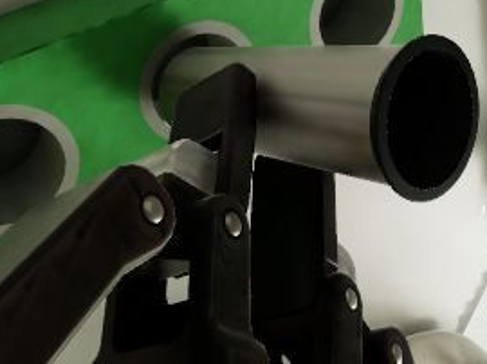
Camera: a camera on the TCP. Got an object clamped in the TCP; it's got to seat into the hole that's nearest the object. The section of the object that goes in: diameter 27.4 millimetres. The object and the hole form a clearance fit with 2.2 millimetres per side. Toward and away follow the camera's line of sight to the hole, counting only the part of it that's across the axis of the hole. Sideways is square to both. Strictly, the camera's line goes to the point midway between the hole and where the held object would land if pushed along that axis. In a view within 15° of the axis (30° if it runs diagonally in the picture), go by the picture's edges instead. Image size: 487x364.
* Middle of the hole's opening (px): (201, 84)

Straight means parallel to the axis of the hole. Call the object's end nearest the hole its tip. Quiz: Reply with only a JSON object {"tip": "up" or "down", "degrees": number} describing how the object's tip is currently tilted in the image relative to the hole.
{"tip": "down", "degrees": 18}

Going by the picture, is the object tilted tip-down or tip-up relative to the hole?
tip-down
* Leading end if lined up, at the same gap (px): (208, 89)
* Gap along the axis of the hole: 4.2 mm
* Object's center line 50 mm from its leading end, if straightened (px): (291, 169)
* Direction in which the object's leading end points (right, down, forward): [-0.64, -0.08, 0.76]
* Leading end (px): (197, 92)

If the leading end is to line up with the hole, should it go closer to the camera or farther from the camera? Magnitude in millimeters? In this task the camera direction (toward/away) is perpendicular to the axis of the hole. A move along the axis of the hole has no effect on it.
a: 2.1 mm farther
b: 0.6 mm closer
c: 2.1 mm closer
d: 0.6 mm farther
a

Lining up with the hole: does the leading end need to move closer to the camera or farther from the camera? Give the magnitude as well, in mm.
Farther, 2.1 mm
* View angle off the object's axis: 34 deg
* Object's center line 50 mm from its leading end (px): (317, 106)
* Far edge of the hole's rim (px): (234, 111)
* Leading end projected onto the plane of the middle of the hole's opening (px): (191, 87)
